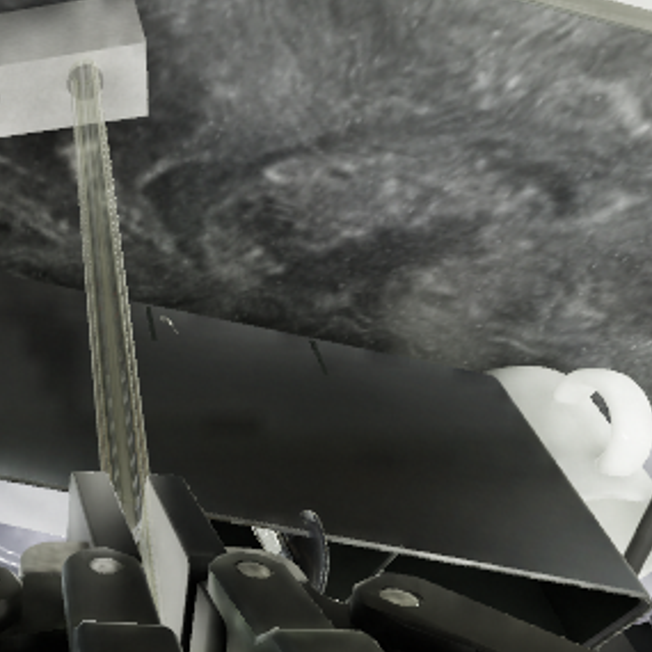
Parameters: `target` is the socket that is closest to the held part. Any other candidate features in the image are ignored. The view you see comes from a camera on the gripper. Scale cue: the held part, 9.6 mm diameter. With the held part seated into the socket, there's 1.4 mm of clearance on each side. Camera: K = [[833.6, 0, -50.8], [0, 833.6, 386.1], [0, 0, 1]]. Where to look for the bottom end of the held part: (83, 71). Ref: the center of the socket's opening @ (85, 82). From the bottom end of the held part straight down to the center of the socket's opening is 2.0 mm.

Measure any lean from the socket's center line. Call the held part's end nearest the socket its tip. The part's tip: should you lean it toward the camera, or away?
away

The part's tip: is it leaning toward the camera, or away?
toward

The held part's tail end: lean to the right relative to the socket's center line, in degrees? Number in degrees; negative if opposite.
-0.7

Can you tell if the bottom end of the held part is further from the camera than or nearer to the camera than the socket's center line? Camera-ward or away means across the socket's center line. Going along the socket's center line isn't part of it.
nearer

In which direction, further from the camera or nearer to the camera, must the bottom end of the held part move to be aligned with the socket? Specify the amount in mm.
4.7 mm further

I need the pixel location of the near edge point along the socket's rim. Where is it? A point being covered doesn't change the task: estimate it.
(82, 64)

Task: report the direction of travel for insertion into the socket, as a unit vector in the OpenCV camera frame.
[0.06, -0.68, 0.73]

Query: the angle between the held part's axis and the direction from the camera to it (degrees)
27.8

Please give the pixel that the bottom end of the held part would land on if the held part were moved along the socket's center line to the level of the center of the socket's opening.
(83, 69)

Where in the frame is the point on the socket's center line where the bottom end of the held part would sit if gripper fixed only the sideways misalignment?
(85, 84)
